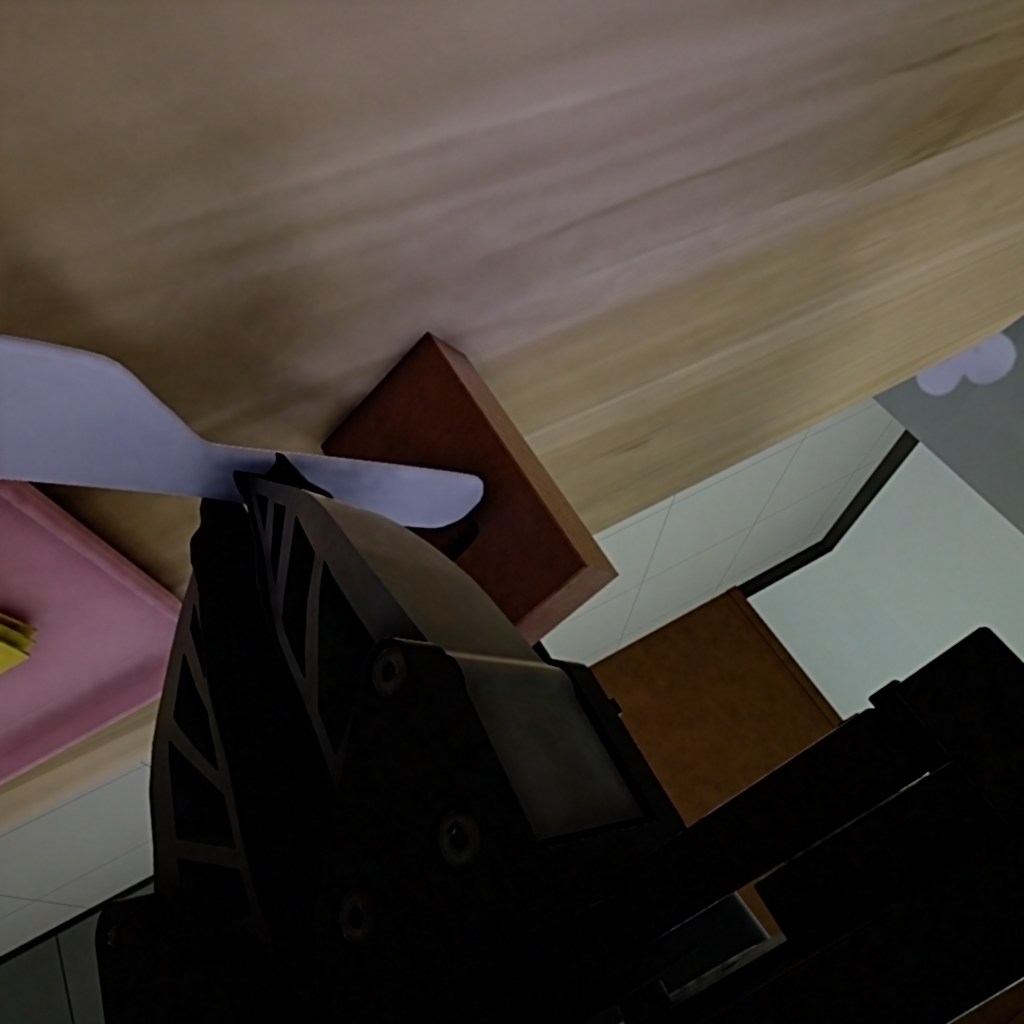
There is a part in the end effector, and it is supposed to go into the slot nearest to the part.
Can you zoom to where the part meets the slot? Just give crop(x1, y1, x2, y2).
crop(240, 400, 600, 760)
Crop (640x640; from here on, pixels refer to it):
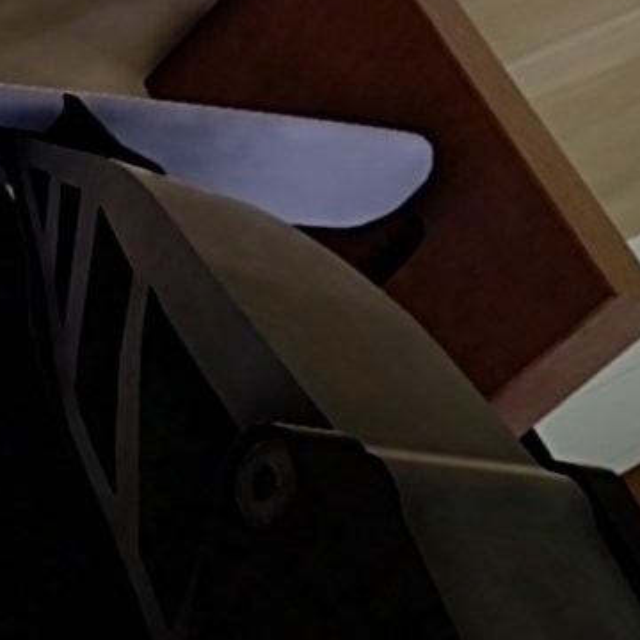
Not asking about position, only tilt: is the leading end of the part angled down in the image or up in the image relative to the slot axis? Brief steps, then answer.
Leading end at (408, 190)
50 mm back along its center line: (187, 154)
If it were straight, that would be at (173, 115)
The difference has a component of 34.7 px down in the image
At about 8.32 px/mm, that's 34.7 / 8.32 = 4.2 mm
Its tail end leans asin(4.2 / 50) = 5° that way, so its leading end points up in the image
Answer: Up
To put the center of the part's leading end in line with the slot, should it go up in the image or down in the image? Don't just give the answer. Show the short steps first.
Leading end at (408, 190), slot at (370, 270)
Gap along the axis ≈ 2.3 mm
Pushed straight in, it lands at (417, 192)
Its miss has a component of 86.8 px up in the image
Scale that way ≈ 6.42 px/mm
Offset = 86.8 / 6.42 = 13.5 mm
Answer: Down
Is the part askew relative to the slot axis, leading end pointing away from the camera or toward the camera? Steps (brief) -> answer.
If it were straight, the part would be seen about 37° from end-on
It's seen about 32° from end-on
Its tail end leans 37 - 32 = 5° toward the camera, so its leading end points away from the camera
Answer: Away
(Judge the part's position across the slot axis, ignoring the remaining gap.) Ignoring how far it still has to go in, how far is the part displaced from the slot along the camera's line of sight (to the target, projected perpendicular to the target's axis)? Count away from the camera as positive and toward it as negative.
-4.9 mm
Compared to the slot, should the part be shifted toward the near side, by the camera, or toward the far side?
Toward the far side, 4.9 mm.
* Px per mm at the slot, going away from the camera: 5.1
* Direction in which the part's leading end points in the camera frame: [0.48, 0.08, 0.87]
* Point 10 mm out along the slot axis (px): (330, 261)
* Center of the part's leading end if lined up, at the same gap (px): (361, 268)
